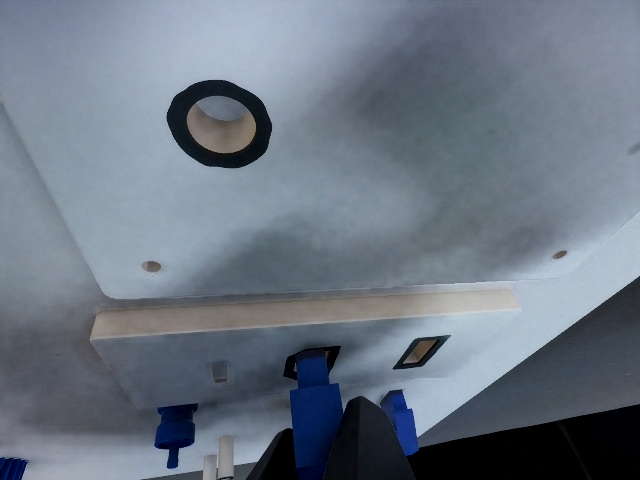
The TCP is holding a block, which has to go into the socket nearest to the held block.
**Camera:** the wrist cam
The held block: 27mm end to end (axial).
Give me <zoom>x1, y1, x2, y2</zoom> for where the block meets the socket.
<zoom>220, 250, 450, 480</zoom>
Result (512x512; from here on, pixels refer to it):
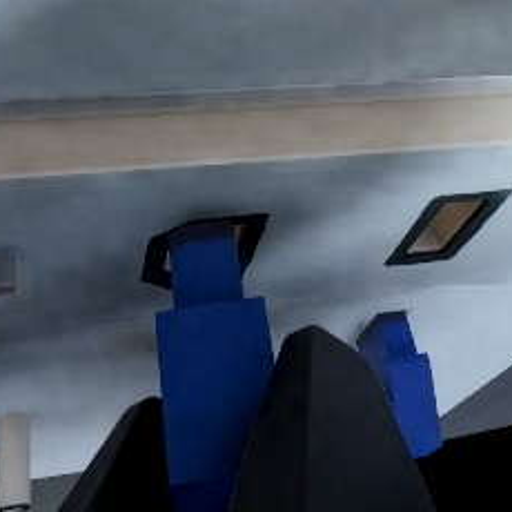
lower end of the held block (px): (201, 251)
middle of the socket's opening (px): (201, 255)
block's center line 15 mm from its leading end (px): (217, 376)
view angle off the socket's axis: 68°
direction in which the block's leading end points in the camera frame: [-0.14, -0.73, 0.67]
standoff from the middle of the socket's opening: 3 mm
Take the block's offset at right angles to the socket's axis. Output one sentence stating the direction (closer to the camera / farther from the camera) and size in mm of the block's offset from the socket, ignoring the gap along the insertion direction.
The block is 9 mm closer to the camera.
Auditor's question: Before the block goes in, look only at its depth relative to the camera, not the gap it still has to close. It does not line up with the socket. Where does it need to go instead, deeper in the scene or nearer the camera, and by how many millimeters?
Deeper in the scene, 9 mm
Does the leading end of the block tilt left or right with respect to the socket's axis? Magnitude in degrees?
1° right
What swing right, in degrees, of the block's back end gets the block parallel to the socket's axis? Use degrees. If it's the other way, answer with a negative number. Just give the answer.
1
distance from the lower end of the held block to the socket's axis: 9 mm
